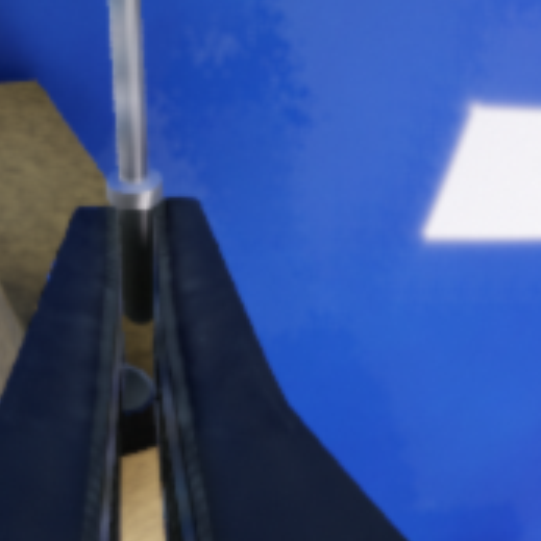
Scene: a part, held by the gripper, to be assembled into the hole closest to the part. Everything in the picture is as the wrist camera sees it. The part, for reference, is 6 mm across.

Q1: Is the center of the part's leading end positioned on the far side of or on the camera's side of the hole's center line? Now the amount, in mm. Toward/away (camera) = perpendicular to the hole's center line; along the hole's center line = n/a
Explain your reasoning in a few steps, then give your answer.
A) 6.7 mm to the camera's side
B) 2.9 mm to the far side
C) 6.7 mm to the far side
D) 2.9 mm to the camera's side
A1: Leading end at (141, 318), hole at (121, 388)
Gap along the axis ≈ 10.1 mm
Pushed straight in, it lands at (126, 371)
Its miss has a component of 17.1 px away from the camera
Scale that way ≈ 5.96 px/mm
Offset = 17.1 / 5.96 = 2.9 mm
So: B
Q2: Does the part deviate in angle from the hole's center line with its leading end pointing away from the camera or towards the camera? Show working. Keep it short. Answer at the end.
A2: If it were straight, the part would be seen about 45° from end-on
It's seen about 51° from end-on
Its back end leans 51 - 45 = 6° away from the camera, so its leading end points towards the camera
So: towards
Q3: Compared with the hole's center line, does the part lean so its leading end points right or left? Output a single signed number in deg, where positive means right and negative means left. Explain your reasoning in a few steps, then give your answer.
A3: Leading end at (141, 318)
30 mm back along its center line: (129, 90)
If it were straight, that would be at (199, 114)
The difference has a component of 74.2 px left
At about 9.94 px/mm, that's 74.2 / 9.94 = 7.5 mm
Its back end leans asin(7.5 / 30) = 14° that way, so its leading end points right
So: 14
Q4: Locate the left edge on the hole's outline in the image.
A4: (93, 380)
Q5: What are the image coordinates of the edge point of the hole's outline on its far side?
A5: (127, 368)
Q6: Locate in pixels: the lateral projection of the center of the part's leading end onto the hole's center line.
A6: (137, 335)
